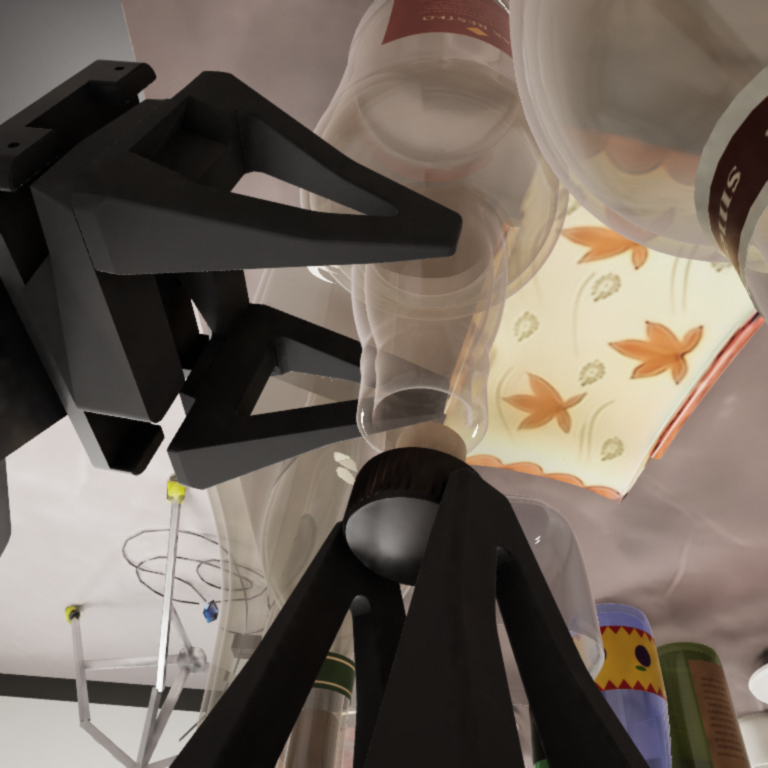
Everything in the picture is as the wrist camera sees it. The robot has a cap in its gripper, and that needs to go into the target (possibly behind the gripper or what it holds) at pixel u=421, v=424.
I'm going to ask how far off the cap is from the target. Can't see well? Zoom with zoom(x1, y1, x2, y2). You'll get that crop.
zoom(280, 290, 570, 580)
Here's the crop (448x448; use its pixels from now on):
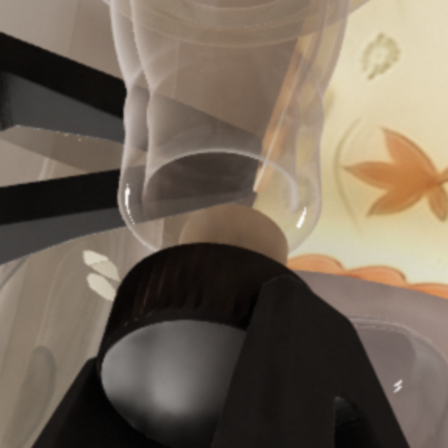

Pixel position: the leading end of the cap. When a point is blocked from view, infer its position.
x=235, y=240

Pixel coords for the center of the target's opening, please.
x=219, y=208

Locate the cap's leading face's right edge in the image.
x=289, y=247

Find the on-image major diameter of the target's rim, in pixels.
156

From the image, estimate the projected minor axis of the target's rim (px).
105

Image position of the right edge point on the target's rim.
x=298, y=212

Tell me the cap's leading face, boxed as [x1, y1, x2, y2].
[182, 200, 289, 279]

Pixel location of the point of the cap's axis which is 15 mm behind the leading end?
x=220, y=318

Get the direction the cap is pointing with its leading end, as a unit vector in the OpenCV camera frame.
[0.19, -0.61, 0.77]

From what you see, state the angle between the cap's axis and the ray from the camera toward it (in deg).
43.9

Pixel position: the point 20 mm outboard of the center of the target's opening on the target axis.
x=213, y=319

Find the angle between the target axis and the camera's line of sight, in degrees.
48.0

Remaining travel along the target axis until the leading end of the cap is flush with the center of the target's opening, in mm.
6 mm

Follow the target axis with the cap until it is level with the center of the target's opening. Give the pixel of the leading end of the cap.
x=236, y=208

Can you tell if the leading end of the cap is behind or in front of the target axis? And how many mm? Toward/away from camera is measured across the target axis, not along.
0 mm

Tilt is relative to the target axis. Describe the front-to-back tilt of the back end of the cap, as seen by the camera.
Leaning toward the camera

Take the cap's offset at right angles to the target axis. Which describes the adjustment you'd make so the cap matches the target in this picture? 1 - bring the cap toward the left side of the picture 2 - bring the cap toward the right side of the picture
1

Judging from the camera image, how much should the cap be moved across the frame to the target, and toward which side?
3 mm toward the left

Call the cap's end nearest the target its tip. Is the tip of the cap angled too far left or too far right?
Too far right

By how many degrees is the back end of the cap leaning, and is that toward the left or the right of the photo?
6.3°, toward the left.

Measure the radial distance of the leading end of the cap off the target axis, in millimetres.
3
